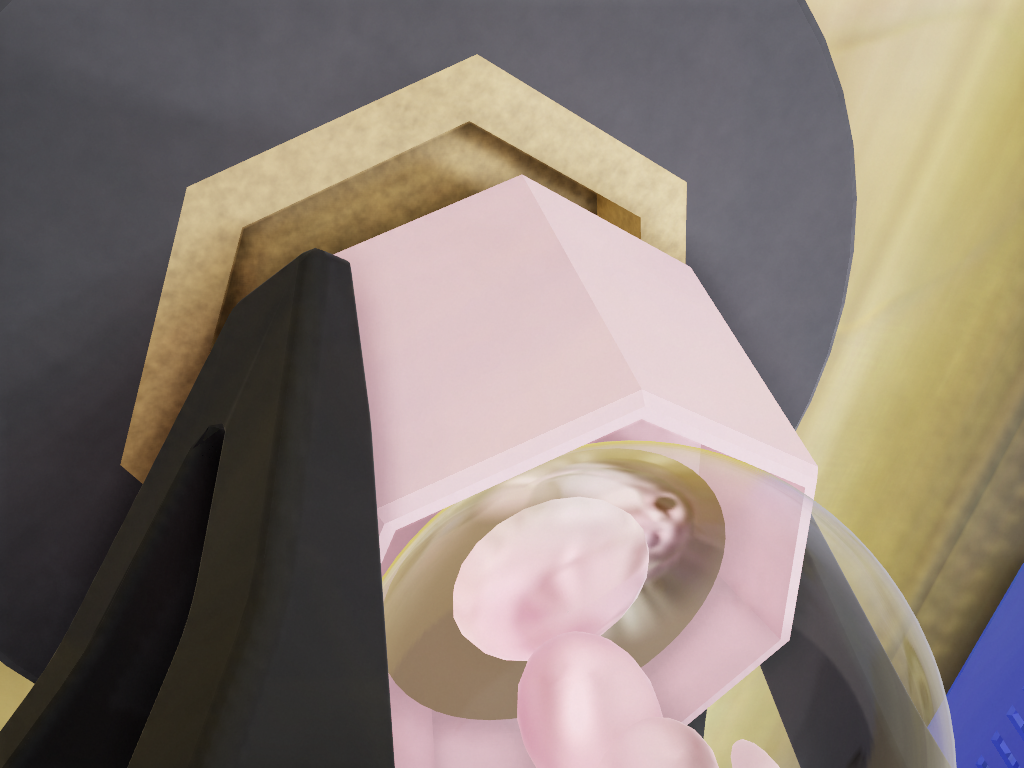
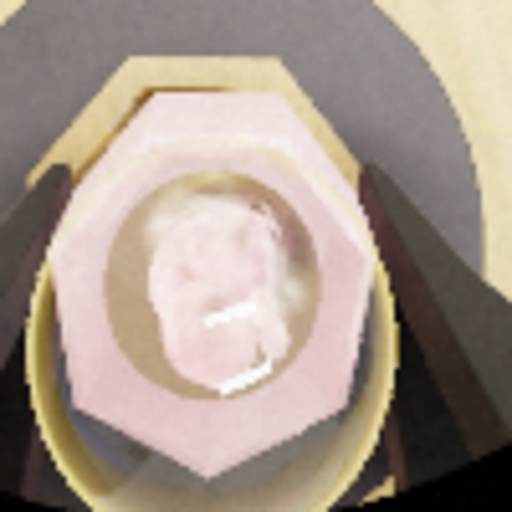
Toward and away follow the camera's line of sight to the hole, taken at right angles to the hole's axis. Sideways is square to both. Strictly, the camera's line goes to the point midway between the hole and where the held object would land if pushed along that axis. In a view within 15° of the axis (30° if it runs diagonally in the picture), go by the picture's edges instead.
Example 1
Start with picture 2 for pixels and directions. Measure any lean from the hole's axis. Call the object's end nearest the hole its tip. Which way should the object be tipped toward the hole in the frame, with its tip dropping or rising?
dropping
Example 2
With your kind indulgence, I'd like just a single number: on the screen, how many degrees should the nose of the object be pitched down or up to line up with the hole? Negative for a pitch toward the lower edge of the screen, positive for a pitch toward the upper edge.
-6.4°
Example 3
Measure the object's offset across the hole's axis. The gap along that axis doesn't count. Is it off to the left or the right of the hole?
right
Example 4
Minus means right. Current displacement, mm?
-2.7 mm
